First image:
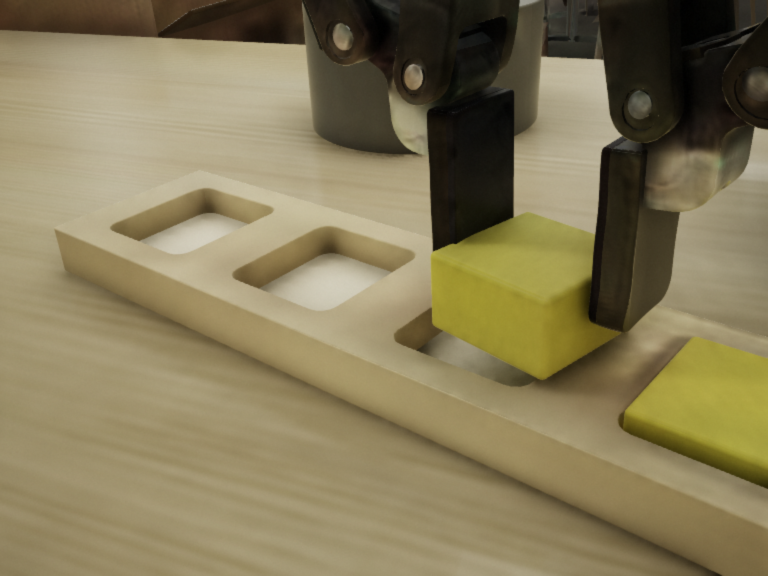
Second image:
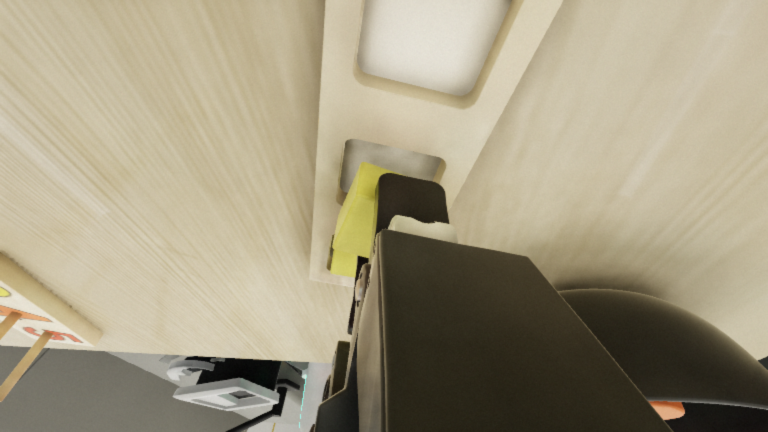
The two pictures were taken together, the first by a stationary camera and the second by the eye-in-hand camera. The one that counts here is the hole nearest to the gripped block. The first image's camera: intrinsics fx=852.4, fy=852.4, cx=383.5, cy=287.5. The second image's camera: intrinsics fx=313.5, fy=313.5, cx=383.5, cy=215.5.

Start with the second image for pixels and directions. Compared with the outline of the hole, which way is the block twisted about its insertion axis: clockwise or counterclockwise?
It's twisted clockwise.

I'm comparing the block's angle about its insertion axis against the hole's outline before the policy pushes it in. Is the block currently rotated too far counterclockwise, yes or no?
No.

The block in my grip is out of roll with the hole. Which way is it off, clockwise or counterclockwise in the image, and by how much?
Clockwise, by 10°.

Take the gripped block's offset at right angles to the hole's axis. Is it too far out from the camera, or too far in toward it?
Too far out from the camera, 7.5 mm.
